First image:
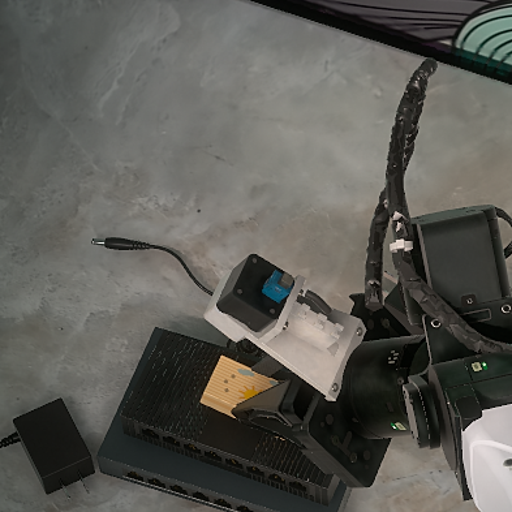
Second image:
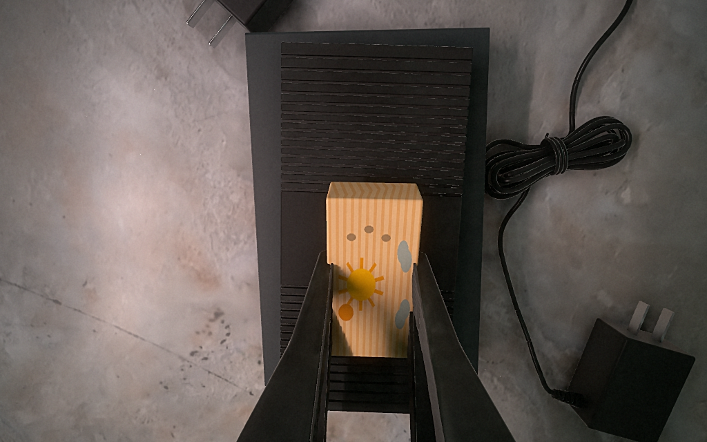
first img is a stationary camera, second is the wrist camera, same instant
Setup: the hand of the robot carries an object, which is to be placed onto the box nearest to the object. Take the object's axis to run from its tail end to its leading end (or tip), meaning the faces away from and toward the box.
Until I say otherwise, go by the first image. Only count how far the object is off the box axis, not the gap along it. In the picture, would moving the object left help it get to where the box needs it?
Yes

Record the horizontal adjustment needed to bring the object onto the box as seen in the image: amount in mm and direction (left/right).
4.5 mm left

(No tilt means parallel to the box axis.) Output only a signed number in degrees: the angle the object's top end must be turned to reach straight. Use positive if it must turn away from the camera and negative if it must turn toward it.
7

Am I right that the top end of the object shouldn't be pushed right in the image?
Yes

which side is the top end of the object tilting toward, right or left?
right

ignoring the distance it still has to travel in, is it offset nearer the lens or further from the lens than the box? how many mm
nearer the lens, 1.8 mm

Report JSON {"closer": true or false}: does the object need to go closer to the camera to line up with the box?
{"closer": false}
